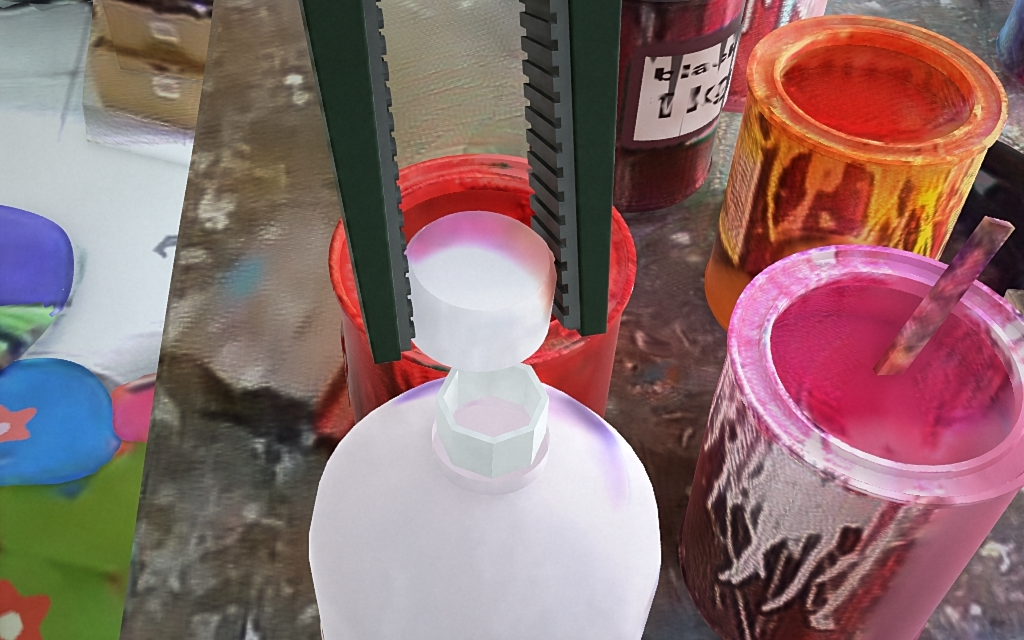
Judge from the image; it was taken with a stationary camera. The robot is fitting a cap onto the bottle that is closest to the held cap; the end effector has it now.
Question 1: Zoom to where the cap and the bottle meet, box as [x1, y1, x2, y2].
[280, 180, 610, 510]
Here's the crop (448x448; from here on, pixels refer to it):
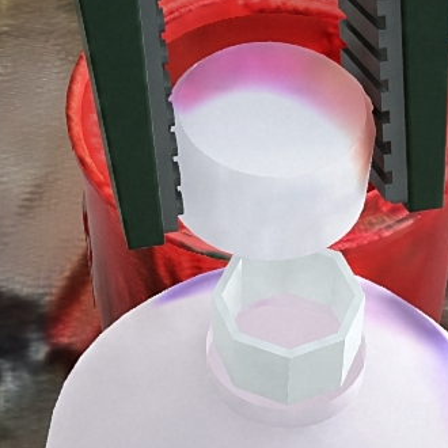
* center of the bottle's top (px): (288, 294)
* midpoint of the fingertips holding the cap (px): (270, 174)
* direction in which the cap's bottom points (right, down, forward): [-0.07, 0.61, 0.79]
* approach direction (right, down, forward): [-0.04, 0.66, 0.75]
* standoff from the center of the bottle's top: 19 mm
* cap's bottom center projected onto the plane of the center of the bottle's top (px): (265, 269)
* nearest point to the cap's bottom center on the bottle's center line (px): (291, 208)
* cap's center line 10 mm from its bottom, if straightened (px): (267, 132)
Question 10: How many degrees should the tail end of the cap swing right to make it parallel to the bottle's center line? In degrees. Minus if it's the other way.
-1.8
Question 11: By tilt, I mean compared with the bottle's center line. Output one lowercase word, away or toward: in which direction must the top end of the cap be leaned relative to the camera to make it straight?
away
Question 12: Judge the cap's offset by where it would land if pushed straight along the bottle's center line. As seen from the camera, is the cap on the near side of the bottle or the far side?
far
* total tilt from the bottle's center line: 4.1 degrees
